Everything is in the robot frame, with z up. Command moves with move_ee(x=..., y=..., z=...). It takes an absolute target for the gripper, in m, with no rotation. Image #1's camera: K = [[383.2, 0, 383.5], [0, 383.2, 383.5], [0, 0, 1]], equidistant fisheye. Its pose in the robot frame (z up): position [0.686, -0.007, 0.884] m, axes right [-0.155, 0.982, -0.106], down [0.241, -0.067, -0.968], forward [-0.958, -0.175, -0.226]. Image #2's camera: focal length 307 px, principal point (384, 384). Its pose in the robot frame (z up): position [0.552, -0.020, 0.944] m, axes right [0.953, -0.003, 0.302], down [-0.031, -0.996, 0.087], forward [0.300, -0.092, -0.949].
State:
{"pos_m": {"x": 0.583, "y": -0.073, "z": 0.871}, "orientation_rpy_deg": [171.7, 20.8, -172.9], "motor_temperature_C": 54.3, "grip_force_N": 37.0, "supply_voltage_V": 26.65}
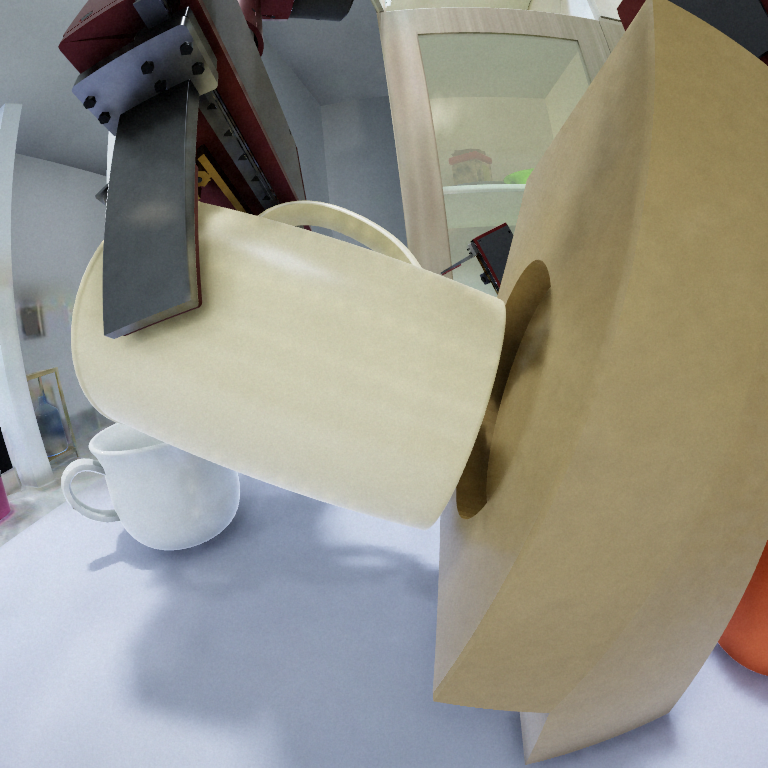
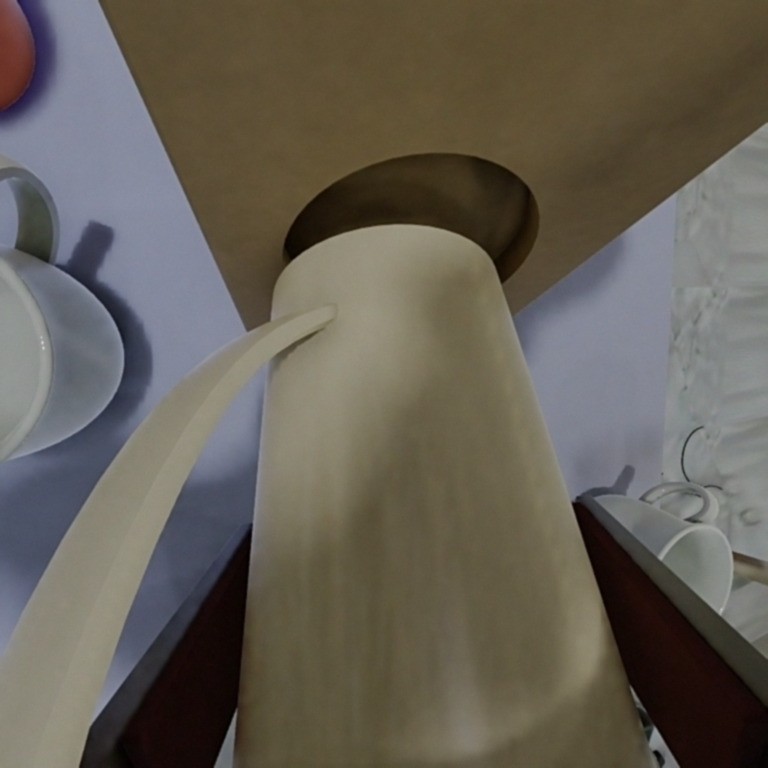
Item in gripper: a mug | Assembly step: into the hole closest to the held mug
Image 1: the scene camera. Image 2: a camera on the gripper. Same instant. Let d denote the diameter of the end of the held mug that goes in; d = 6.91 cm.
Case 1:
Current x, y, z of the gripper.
{"x": 0.583, "y": -0.073, "z": 0.871}
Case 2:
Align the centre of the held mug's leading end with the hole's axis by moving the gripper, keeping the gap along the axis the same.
move_ee(x=0.587, y=-0.069, z=0.882)
